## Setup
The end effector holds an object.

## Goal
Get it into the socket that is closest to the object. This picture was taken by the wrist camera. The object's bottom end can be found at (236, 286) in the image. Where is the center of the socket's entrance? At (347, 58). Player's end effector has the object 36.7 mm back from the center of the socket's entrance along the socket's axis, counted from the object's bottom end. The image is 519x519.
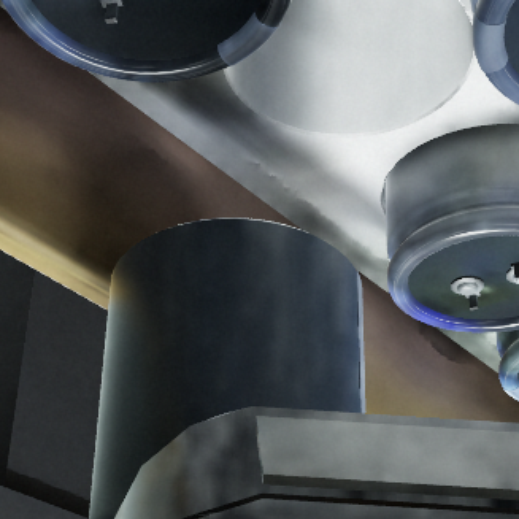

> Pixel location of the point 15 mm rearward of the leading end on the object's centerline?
(233, 372)
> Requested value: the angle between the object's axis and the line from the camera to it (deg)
58 degrees
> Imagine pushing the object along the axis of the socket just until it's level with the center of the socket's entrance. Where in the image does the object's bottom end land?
(245, 97)
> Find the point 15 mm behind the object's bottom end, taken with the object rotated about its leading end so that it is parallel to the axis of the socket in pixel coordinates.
(231, 373)
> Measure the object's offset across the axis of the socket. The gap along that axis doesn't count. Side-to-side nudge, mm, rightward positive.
16.4 mm
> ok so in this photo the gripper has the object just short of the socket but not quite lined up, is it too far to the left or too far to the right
too far to the left
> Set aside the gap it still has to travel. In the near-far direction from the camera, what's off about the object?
It's too far from the camera.
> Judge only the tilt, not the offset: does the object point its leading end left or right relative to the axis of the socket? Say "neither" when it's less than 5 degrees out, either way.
neither
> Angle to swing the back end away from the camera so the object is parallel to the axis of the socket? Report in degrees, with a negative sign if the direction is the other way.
1
